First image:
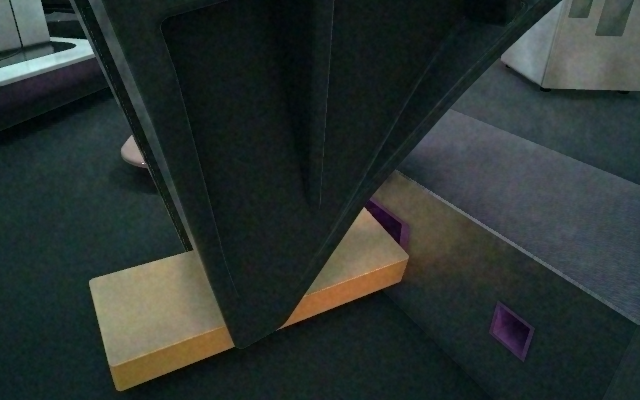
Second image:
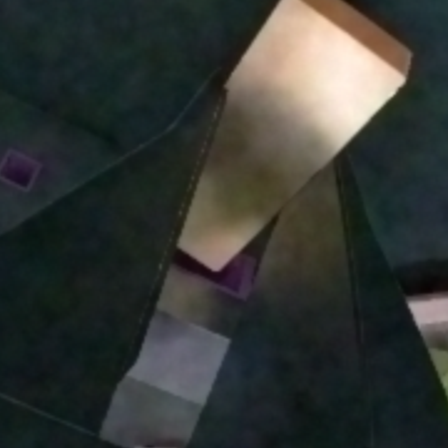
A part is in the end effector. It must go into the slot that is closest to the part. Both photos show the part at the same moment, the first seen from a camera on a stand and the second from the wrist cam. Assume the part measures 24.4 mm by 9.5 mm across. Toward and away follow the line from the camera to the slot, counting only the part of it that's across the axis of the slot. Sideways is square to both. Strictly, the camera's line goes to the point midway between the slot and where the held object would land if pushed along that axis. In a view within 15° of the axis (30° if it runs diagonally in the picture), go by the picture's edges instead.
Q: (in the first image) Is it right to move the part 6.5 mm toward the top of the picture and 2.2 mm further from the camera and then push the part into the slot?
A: Not yet. Turn the part 11 degrees anticlockwise, as seen from its tail end. Then make that move, and guide it straight in.

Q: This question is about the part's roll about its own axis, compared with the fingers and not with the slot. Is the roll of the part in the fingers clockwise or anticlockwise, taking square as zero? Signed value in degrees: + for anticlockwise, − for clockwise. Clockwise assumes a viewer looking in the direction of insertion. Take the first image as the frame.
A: -11
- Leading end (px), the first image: [380, 240]
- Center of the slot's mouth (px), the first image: [372, 219]
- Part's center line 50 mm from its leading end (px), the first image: [214, 296]
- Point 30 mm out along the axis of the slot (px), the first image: [280, 245]
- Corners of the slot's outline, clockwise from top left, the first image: [350, 185], [402, 224], [397, 257], [348, 215]
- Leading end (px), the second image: [184, 233]
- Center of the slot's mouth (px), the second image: [199, 255]
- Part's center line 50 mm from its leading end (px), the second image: [281, 113]
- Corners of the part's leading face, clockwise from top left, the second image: [153, 195], [230, 246], [216, 273], [136, 219]
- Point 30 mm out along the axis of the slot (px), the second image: [256, 197]
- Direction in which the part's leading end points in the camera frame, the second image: [-0.36, 0.51, 0.78]
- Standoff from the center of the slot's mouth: 0.8 mm
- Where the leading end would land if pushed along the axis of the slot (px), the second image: [183, 235]
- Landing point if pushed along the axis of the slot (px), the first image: [383, 239]

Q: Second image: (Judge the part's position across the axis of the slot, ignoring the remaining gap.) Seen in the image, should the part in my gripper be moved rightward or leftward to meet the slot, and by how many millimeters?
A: Rightward, 6.7 mm

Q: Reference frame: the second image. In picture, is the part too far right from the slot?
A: No
